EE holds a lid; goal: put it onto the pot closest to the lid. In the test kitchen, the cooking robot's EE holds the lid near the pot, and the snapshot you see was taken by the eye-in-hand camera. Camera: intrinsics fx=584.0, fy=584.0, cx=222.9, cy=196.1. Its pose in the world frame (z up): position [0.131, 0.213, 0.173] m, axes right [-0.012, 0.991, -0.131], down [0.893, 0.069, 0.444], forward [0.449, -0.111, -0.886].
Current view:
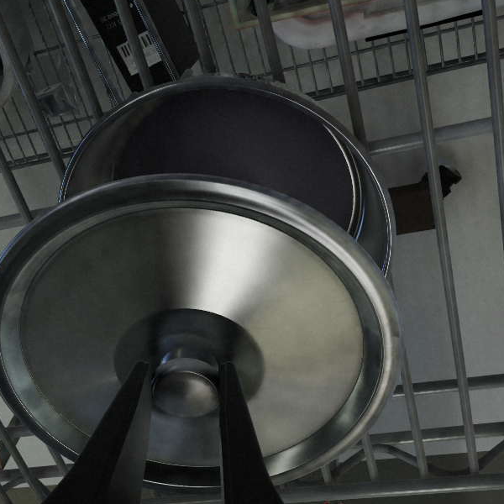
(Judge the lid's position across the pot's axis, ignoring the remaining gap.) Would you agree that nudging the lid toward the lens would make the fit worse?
No
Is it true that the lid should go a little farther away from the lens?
No
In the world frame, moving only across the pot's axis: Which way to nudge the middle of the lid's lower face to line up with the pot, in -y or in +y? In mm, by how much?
2.2 mm +y
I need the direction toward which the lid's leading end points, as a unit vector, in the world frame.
[-0.04, -0.09, -0.99]
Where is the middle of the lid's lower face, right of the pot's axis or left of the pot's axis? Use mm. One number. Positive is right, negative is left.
-0.4
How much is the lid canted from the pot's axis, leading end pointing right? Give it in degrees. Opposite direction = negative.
-6
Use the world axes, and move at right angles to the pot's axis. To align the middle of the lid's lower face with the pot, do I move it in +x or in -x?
-x
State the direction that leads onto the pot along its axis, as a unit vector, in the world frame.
[0.00, 0.00, -1.00]
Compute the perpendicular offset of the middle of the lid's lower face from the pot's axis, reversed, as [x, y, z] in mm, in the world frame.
[-8.5, 2.2, 0.0]
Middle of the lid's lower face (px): (191, 352)
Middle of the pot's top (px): (220, 246)
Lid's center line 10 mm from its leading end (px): (187, 384)
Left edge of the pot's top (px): (55, 202)
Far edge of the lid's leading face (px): (161, 463)
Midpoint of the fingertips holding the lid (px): (182, 369)
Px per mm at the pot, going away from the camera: 2.9
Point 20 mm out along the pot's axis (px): (209, 286)
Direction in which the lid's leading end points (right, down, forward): [0.04, -0.48, 0.87]
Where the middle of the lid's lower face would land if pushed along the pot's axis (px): (212, 270)
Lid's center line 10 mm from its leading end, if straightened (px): (183, 382)
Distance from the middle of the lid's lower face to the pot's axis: 8.7 mm
